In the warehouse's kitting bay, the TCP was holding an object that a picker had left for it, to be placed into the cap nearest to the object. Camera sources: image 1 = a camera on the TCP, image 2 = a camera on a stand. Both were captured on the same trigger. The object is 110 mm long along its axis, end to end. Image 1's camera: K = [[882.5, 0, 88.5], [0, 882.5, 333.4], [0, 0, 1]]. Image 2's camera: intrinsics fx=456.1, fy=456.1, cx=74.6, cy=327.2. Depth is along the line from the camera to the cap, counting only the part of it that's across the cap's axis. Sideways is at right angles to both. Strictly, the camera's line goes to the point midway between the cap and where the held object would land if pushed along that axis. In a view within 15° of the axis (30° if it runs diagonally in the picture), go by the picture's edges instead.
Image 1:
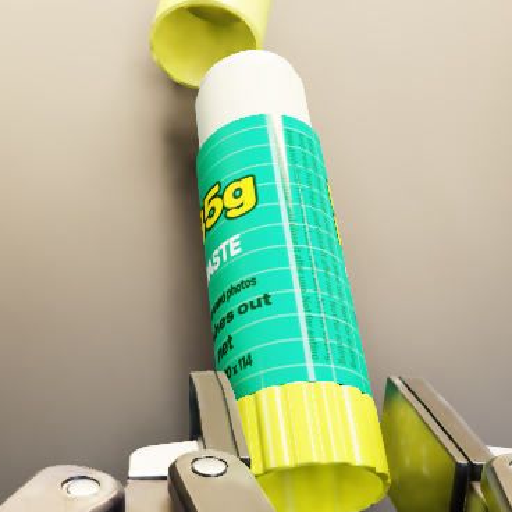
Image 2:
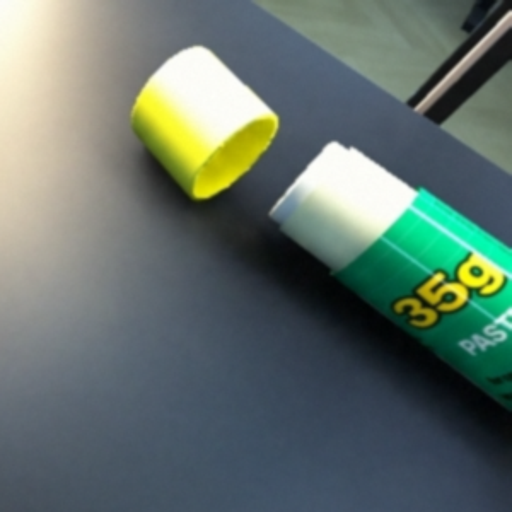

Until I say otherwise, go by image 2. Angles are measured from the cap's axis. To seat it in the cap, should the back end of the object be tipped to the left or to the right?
left
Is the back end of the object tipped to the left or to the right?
right
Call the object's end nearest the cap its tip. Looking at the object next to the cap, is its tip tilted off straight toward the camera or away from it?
Its tip is tilted off toward the camera.
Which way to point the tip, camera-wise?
Away from the camera.
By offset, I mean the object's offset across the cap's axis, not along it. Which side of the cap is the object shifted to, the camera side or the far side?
The far side, 10.3 mm.
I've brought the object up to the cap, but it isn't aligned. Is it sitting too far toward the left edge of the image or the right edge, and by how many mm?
The right edge, 8.6 mm
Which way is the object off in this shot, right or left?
It's off to the right.
